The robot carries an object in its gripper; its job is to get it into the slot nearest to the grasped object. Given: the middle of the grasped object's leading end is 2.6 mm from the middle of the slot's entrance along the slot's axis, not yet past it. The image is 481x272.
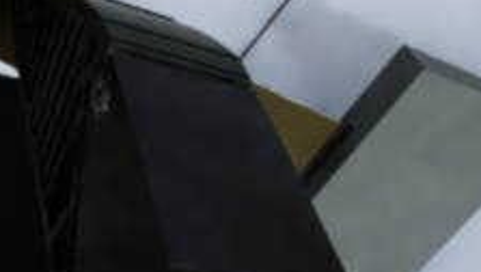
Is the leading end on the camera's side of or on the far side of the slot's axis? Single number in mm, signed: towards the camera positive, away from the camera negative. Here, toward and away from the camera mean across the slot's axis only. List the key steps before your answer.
Leading end at [311, 157], slot at [320, 162]
Gap along the axis ≈ 2.6 mm
Pushed straight in, it lands at [320, 160]
Its miss has a component of 0.4 px away from the camera
Scale that way ≈ 3.24 px/mm
Offset = 0.4 / 3.24 = 0.1 mm
Answer: -0.1
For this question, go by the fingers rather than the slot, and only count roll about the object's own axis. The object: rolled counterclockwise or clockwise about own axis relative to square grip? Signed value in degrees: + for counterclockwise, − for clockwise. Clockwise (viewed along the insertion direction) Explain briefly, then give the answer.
Across its leading end, its midline runs from [284, 192] to [340, 120]
Square in the fingers, that would run from [284, 190] to [341, 122]
So it's rolled about 2° counterclockwise
Answer: +2
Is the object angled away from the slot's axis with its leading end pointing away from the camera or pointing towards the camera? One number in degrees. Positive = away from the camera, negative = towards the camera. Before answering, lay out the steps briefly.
Leading end at [311, 157]
10 mm back along its center line: [274, 139]
If it were straight, that would be at [278, 145]
The difference has a component of 6.5 px away from the camera
At about 3.02 px/mm, that's 6.5 / 3.02 = 2.2 mm
Its back end leans asin(2.2 / 10) = 13° that way, so its leading end points towards the camera
Answer: -13
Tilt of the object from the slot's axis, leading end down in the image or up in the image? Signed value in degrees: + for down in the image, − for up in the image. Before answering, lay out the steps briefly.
Leading end at [311, 157]
10 mm back along its center line: [274, 139]
If it were straight, that would be at [278, 145]
The difference has a component of 4.8 px up in the image
At about 4.65 px/mm, that's 4.8 / 4.65 = 1.0 mm
Its back end leans asin(1.0 / 10) = 6° that way, so its leading end points down in the image
Answer: +6
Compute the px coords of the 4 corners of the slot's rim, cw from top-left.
[350, 121], [354, 127], [291, 201], [288, 194]
